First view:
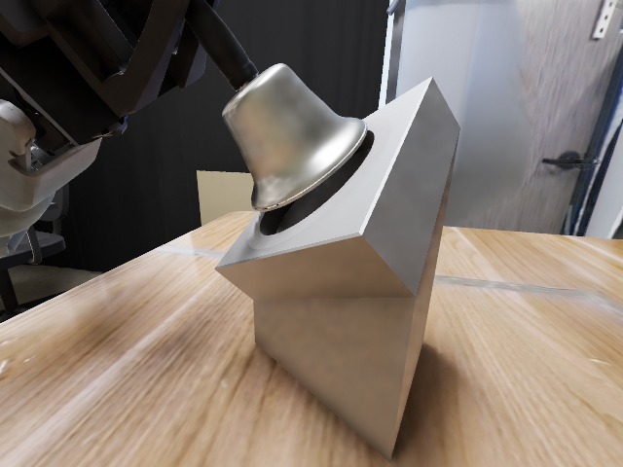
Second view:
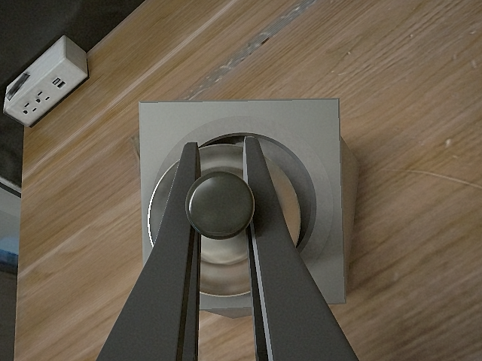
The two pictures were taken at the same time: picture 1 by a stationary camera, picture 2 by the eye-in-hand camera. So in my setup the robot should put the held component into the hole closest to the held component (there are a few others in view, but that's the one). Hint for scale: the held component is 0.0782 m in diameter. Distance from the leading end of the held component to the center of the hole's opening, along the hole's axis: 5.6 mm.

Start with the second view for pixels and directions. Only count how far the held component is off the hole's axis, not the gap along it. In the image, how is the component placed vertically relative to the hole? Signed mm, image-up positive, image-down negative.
-6.0 mm
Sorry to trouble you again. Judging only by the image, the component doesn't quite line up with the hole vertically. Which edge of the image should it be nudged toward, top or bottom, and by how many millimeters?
Top, 6.0 mm
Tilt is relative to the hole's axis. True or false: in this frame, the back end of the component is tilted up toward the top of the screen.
True
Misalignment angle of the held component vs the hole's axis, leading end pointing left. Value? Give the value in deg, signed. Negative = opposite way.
-2
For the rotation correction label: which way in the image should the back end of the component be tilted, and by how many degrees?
Right, 2°
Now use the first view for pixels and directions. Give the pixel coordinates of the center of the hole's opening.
(312,180)
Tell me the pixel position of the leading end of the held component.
(306,165)
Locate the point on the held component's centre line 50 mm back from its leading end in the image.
(248,84)
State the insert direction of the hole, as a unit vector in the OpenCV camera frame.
[0.64, 0.66, 0.39]
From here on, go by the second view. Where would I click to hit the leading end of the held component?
(224,218)
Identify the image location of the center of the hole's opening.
(243,206)
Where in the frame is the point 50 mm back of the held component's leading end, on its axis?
(223,216)
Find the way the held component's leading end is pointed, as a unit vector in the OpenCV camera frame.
[-0.03, 0.12, 0.99]
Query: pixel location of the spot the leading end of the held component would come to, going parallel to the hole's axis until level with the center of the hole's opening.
(224,217)
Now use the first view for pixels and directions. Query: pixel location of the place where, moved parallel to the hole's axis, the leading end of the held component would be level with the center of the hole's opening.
(313,172)
